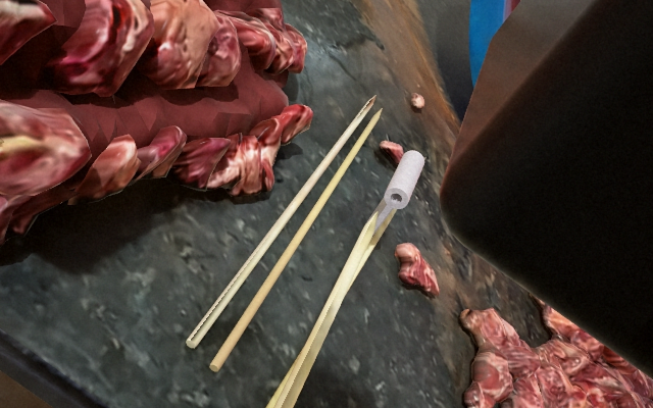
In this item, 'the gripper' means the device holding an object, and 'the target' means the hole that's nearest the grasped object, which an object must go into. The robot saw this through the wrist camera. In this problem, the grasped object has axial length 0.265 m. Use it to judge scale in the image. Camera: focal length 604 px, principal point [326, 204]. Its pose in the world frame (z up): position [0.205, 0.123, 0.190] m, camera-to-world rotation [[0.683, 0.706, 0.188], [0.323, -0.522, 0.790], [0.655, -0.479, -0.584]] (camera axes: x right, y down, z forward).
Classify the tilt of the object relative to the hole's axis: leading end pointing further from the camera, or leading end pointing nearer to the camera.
Further
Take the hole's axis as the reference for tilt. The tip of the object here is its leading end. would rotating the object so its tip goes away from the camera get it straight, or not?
no
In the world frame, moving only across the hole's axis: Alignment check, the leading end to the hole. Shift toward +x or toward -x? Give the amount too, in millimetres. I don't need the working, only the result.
5.4 mm +x
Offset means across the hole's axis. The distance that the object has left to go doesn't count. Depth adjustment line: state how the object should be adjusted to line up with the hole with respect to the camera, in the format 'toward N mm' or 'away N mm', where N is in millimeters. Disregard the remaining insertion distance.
away 1.9 mm
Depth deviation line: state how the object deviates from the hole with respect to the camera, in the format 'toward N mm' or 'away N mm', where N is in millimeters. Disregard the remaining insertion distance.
toward 1.9 mm
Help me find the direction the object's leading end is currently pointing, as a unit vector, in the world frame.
[0.03, 1.00, -0.07]
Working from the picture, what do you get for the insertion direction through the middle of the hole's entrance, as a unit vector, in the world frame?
[0.00, 1.00, 0.00]
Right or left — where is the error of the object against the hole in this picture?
Left
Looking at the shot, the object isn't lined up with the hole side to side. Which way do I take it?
Right
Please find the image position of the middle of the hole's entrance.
[396, 198]
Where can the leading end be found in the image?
[377, 211]
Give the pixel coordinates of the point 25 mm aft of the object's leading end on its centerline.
[363, 241]
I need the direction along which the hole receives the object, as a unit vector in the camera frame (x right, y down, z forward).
[0.32, -0.52, 0.79]
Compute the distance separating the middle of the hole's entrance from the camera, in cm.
28.1 cm
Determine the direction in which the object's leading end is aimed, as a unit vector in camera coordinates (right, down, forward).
[0.30, -0.47, 0.83]
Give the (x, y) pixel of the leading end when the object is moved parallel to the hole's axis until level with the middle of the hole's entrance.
[387, 190]
